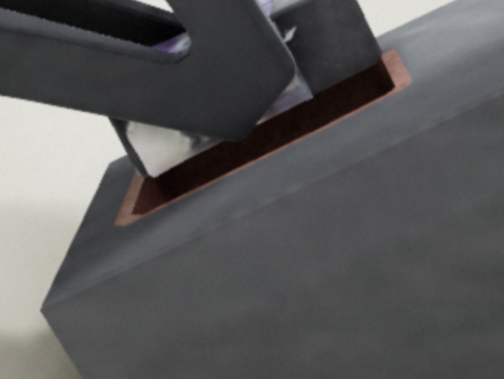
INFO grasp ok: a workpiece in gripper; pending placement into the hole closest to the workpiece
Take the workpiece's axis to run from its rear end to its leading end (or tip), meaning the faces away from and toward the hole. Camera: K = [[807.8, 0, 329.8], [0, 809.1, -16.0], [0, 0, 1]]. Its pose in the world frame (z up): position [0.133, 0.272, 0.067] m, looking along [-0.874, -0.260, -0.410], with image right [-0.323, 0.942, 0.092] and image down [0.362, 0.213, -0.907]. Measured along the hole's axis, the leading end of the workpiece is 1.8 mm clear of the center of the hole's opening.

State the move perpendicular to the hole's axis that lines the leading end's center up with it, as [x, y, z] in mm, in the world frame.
[6.4, 1.9, 1.2]
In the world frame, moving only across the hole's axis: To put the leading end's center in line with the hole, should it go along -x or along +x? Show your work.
Move right ≈ -1.9 mm, along [-0.58, 0.69, 0.43]
Move farther from the camera ≈ -6.5 mm, along [-0.82, -0.49, -0.31]
x: -1.9 × -0.58 + -6.5 × -0.82 = 6.4 mm
=> +x
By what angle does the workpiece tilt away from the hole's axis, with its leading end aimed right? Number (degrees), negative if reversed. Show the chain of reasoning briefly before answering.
Leading end at [263, 104]
10 mm back along its center line: [235, 49]
If it were straight, that would be at [235, 49]
The difference has a component of 0.2 px left
At about 6.51 px/mm, that's 0.2 / 6.51 = 0.0 mm
Its rear end leans asin(0.0 / 10) = 0° that way
=> 0
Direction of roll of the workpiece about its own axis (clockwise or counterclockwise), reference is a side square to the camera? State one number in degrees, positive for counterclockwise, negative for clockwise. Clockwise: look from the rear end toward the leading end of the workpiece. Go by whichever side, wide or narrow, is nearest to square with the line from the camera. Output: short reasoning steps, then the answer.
Across its leading end, its midline runs from [147, 160] to [379, 48]
Square to the camera, that would run from [146, 167] to [375, 43]
So it's rolled about 8° clockwise
=> -8
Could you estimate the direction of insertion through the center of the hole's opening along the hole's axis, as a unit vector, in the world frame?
[0.00, 0.53, -0.85]
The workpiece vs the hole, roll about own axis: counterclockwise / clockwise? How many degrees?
Counterclockwise, 1 degree
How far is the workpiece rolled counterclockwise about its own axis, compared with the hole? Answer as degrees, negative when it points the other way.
1
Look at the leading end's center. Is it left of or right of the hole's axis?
Right
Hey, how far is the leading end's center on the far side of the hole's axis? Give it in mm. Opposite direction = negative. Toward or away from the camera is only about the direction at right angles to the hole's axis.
6.5
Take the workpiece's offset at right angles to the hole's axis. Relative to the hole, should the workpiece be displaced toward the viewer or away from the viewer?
Toward the viewer
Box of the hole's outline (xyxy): [131, 59, 394, 214]
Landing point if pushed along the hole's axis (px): [268, 113]
